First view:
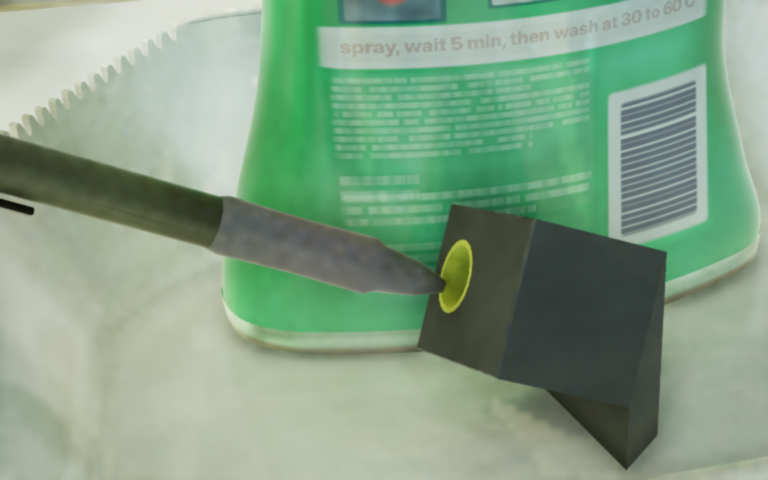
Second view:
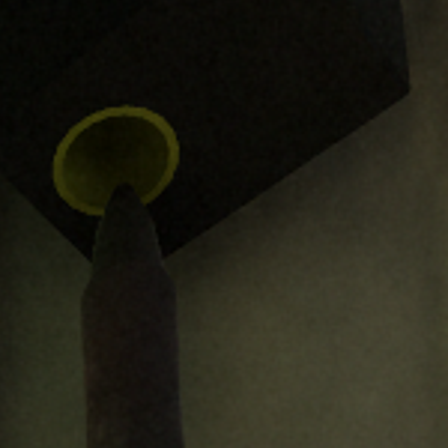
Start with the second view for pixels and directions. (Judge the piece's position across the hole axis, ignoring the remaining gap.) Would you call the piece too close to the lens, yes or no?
No
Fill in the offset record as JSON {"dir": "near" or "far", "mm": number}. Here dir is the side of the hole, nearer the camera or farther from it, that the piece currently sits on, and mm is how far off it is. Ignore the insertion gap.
{"dir": "far", "mm": 2.4}
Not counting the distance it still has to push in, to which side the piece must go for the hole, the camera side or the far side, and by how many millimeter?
To the camera side, 2.4 mm.
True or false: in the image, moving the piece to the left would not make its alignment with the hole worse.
True
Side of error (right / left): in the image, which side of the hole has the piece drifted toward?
Right
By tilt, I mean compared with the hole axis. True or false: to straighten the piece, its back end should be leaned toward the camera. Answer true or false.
false
